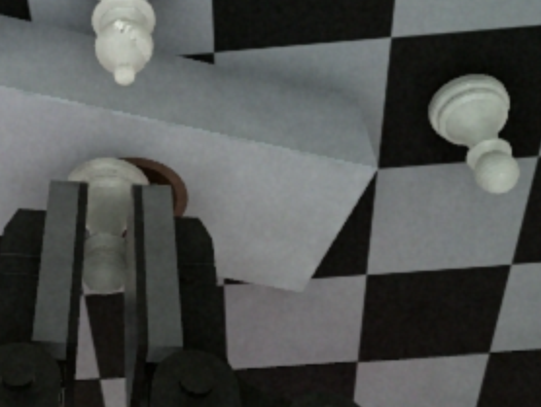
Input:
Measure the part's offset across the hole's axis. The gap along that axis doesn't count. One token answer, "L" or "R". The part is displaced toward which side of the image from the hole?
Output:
L
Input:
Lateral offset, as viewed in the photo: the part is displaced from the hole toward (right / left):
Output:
Left
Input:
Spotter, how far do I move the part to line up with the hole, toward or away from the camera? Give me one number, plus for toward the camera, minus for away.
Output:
-5.7 mm
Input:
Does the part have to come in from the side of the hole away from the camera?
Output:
No
